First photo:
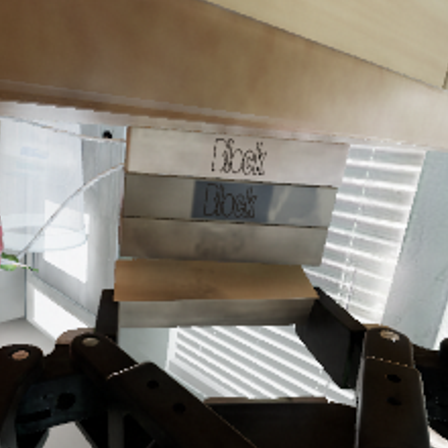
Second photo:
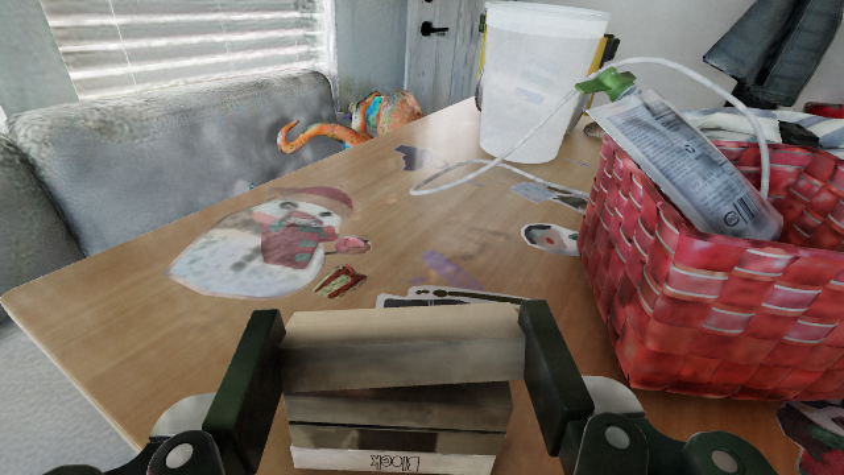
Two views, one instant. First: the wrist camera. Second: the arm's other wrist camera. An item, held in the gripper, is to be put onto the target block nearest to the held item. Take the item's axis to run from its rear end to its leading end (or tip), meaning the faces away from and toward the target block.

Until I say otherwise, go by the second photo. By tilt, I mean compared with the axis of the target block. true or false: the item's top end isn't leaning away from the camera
false
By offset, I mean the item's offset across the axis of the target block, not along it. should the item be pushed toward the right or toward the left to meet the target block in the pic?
toward the left
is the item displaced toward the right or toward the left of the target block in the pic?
toward the right
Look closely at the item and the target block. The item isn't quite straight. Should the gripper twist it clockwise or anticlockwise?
clockwise
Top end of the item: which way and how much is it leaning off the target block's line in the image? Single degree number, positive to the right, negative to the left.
-6°
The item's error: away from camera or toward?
Toward the camera.
